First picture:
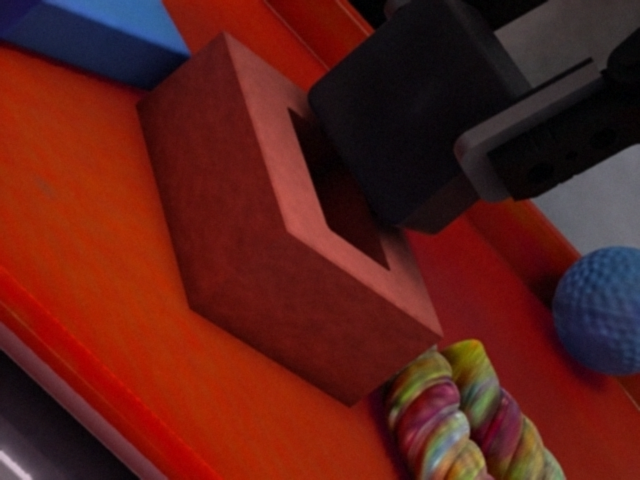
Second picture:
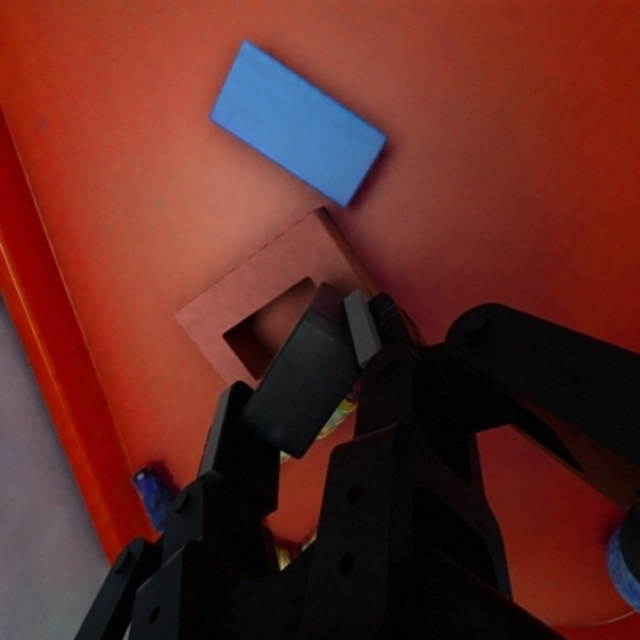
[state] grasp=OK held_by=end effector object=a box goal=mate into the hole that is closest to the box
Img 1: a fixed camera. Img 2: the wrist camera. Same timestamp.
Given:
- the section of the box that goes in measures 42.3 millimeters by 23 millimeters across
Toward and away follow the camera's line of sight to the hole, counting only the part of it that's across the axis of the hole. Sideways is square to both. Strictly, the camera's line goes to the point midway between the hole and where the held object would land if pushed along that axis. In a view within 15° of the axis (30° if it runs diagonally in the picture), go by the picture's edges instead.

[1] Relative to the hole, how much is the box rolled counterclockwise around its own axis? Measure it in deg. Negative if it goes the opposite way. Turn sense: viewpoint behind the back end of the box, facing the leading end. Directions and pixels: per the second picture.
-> 23.7
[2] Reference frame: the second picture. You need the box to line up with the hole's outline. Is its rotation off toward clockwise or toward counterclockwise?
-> It's off toward counterclockwise.
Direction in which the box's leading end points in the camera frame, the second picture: [0.13, -0.27, 0.95]
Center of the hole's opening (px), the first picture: [338, 187]
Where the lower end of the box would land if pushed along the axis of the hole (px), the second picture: [321, 338]
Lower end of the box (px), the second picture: [320, 341]
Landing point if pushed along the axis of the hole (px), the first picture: [355, 176]
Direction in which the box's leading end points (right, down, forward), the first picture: [-0.73, 0.61, 0.33]
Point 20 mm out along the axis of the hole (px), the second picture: [268, 350]
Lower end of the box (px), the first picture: [364, 168]
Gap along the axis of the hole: 3 mm
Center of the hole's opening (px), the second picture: [281, 331]
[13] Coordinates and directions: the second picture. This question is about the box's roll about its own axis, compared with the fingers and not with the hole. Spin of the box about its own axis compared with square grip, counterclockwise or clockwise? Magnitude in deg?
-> 19.5° counterclockwise
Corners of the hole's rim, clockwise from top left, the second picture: [220, 335], [308, 275], [345, 327], [257, 382]
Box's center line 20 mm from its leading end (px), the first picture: [426, 117]
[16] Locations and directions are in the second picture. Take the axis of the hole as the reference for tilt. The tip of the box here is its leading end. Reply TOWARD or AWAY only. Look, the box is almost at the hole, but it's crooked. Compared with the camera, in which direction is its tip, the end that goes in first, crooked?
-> AWAY
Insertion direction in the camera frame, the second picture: [0.14, -0.30, 0.94]
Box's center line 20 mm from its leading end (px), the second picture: [313, 360]
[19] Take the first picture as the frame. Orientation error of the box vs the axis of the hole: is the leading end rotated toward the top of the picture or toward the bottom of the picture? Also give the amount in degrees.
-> 1.7° down
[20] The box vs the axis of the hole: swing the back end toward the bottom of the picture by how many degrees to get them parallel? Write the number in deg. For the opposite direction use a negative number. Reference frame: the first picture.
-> 1.7
